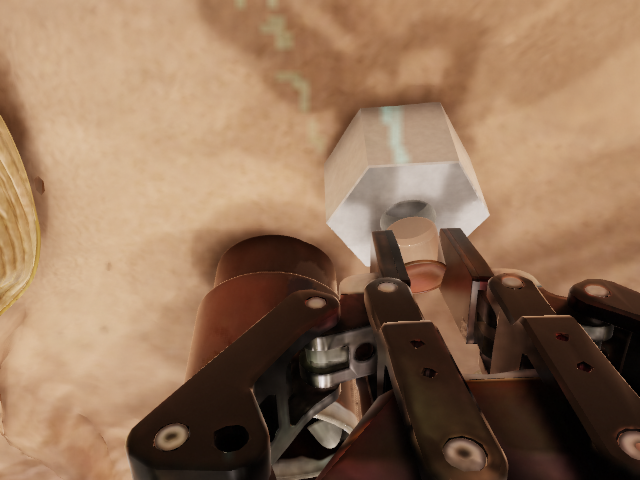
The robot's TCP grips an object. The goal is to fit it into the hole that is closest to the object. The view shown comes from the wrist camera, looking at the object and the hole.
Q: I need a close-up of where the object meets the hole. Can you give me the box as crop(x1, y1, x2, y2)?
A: crop(350, 180, 470, 300)
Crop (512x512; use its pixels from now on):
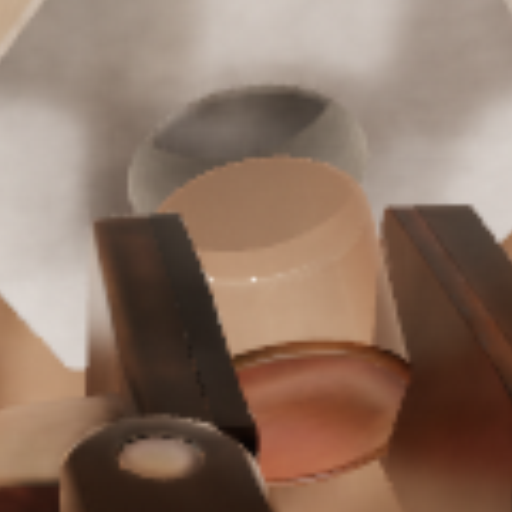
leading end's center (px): [256, 221]
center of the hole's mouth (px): [247, 171]
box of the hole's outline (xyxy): [127, 85, 367, 251]
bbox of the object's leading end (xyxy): [145, 151, 368, 285]
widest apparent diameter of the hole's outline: 243 px
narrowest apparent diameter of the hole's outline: 162 px
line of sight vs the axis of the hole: 46 degrees
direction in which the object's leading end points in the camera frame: [-0.04, -0.80, 0.59]
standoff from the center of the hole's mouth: 5.8 mm
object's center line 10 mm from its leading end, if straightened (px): [273, 312]
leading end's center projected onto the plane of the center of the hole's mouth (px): [246, 171]
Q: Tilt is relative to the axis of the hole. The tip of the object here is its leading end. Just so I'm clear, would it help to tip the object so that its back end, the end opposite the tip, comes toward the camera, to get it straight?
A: Yes
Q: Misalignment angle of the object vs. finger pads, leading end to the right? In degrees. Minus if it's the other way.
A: 0
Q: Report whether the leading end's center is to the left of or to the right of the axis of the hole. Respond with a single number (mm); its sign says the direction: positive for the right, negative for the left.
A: 0.0
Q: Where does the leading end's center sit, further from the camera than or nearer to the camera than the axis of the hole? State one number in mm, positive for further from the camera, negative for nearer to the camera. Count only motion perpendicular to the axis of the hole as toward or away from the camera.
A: 0.0
